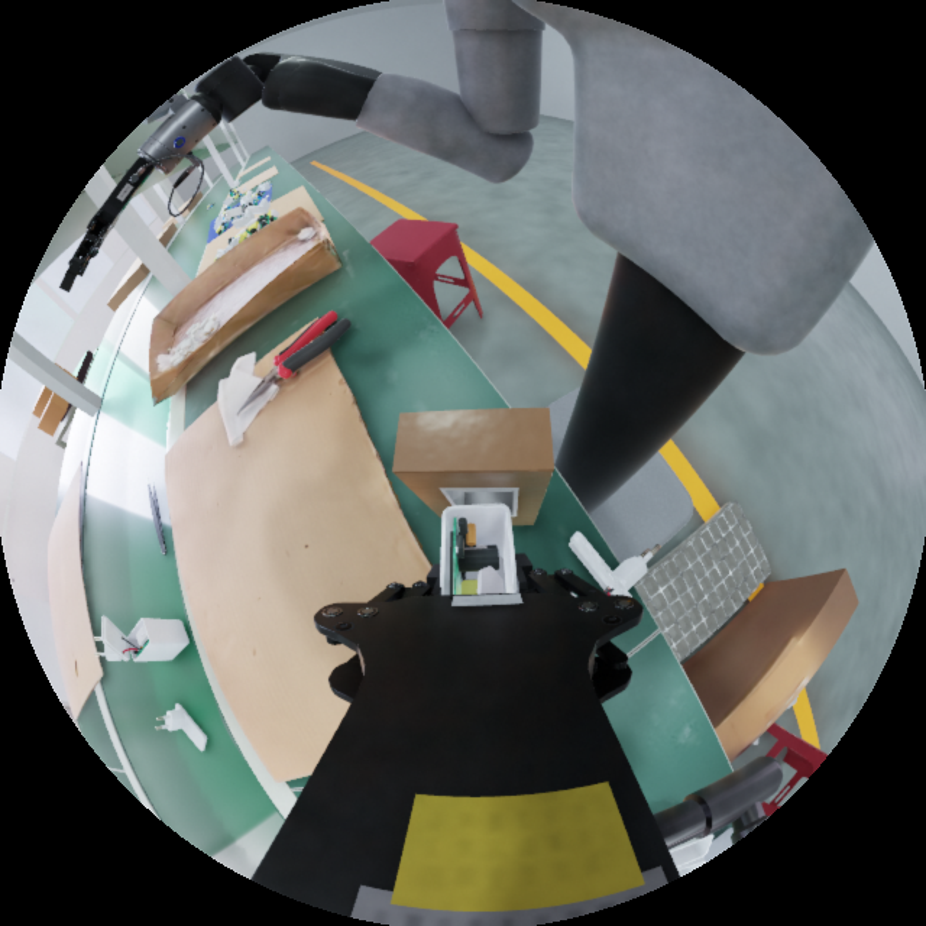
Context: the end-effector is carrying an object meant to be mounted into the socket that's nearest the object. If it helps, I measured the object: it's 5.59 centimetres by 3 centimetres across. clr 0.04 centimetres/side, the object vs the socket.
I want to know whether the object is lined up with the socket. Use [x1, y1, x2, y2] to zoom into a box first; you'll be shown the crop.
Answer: [400, 470, 560, 630]
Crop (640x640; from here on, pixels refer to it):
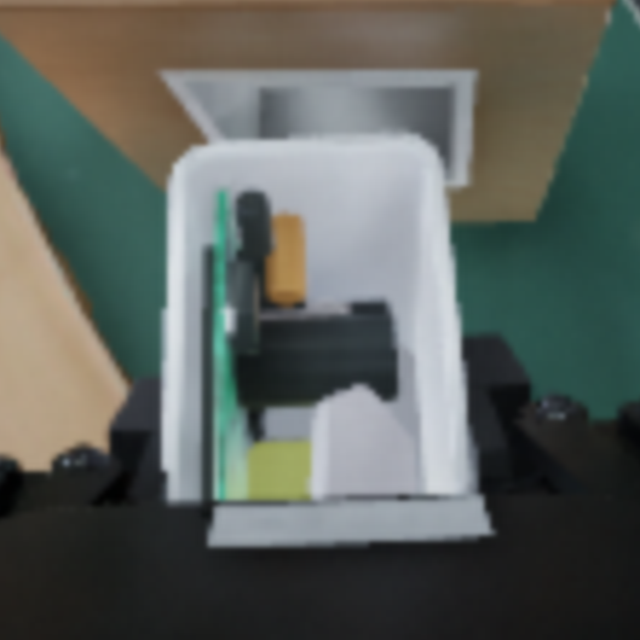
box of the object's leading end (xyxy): [183, 128, 425, 347]

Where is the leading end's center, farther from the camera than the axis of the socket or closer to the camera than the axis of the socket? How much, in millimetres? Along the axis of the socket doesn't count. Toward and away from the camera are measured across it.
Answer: Hard to tell from this view: probably between 11.0 mm closer and 3.0 mm farther. A closer look or another angle would help.

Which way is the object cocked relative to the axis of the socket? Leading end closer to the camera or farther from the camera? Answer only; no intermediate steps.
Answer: farther

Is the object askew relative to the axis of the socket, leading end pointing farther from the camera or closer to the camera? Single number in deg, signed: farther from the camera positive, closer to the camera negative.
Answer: 20
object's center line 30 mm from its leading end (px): [324, 475]
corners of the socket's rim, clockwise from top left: [183, 80], [456, 78], [454, 182], [254, 183]
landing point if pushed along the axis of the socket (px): [318, 139]
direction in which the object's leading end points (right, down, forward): [-0.01, -0.76, 0.65]
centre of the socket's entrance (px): [339, 140]
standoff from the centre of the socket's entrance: 15.3 mm

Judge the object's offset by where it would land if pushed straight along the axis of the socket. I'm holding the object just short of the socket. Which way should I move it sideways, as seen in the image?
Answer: Right.

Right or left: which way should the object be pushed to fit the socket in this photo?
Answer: It should be pushed to the right.
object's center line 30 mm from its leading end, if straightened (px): [308, 487]
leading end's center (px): [315, 254]
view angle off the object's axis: 62°
